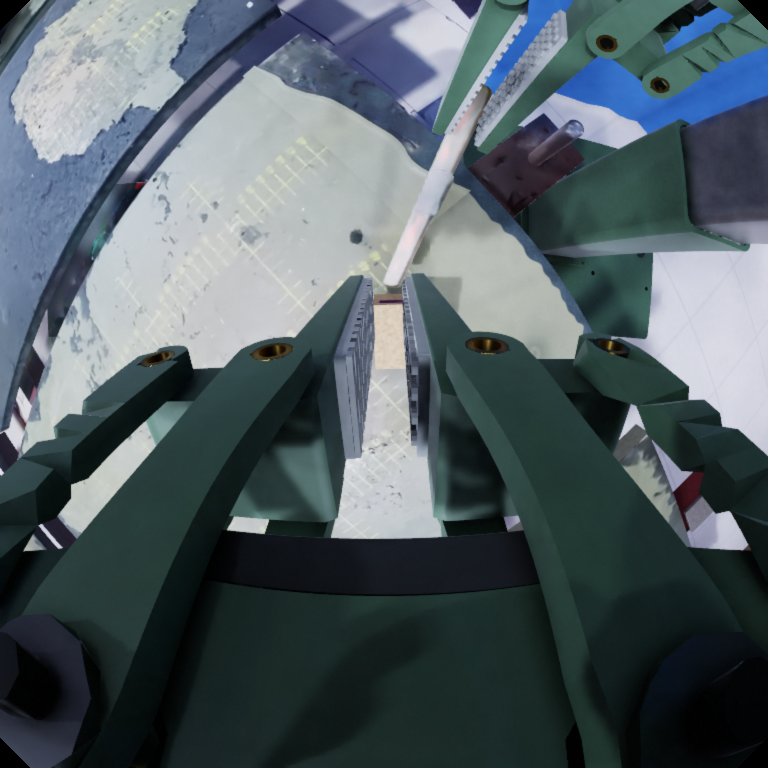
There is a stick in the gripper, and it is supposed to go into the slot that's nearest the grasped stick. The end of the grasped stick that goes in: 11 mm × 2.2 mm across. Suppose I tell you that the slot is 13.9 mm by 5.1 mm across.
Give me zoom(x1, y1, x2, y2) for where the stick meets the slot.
zoom(330, 210, 440, 320)
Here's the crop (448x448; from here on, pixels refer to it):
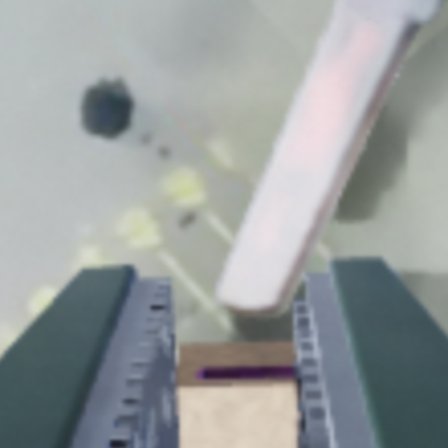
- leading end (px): (245, 313)
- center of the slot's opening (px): (249, 372)
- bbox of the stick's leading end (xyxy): [214, 304, 276, 323]
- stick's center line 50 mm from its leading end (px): (369, 32)
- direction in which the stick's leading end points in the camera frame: [-0.30, 0.53, 0.80]
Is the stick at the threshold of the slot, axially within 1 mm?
no
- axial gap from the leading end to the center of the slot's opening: 9.2 mm
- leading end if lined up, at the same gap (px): (247, 313)
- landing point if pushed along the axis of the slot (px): (247, 372)
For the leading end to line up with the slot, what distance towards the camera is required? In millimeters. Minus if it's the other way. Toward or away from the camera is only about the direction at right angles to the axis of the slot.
-0.1
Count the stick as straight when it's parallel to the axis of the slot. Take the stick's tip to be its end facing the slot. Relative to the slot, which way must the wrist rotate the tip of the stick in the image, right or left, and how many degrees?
Right, 19 degrees
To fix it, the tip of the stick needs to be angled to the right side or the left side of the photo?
It needs to be angled to the right side.
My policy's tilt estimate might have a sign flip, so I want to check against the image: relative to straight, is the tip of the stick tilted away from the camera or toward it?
The tip is tilted away from the camera.
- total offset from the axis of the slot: 0.3 mm
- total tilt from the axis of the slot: 32°
